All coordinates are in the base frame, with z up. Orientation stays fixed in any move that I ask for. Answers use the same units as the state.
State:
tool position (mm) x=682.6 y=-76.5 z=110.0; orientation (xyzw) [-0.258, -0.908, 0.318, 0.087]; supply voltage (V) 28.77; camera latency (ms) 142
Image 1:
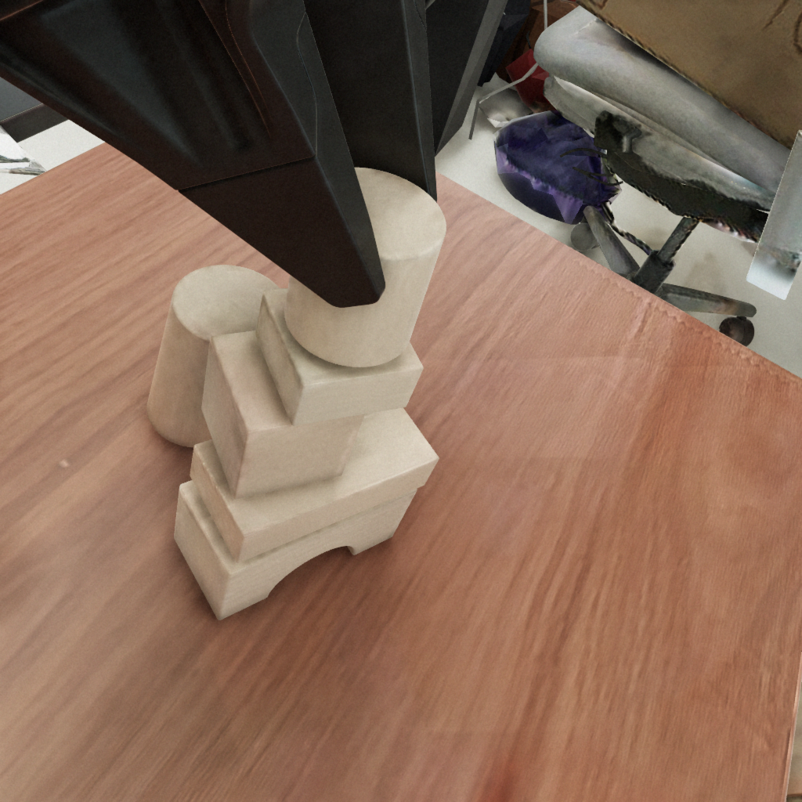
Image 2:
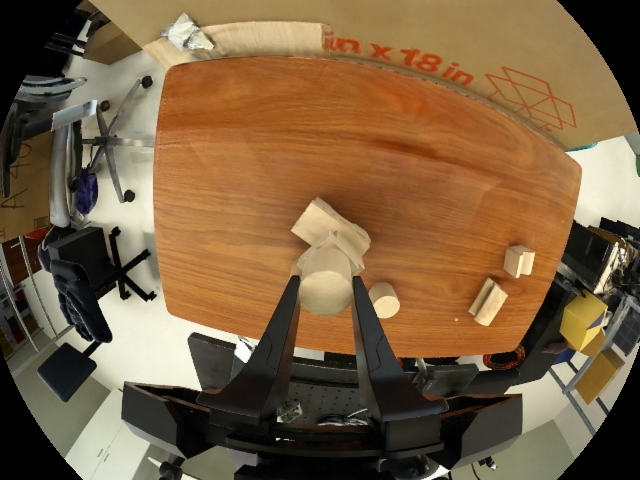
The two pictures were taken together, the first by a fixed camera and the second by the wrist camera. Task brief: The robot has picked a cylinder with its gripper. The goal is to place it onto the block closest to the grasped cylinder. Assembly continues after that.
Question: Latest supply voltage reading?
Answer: 28.77 V
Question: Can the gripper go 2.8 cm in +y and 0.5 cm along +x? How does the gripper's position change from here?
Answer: x=5.0 y=28.0 z=0.0
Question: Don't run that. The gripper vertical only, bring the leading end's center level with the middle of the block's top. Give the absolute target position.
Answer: x=682.6 y=-76.5 z=107.6
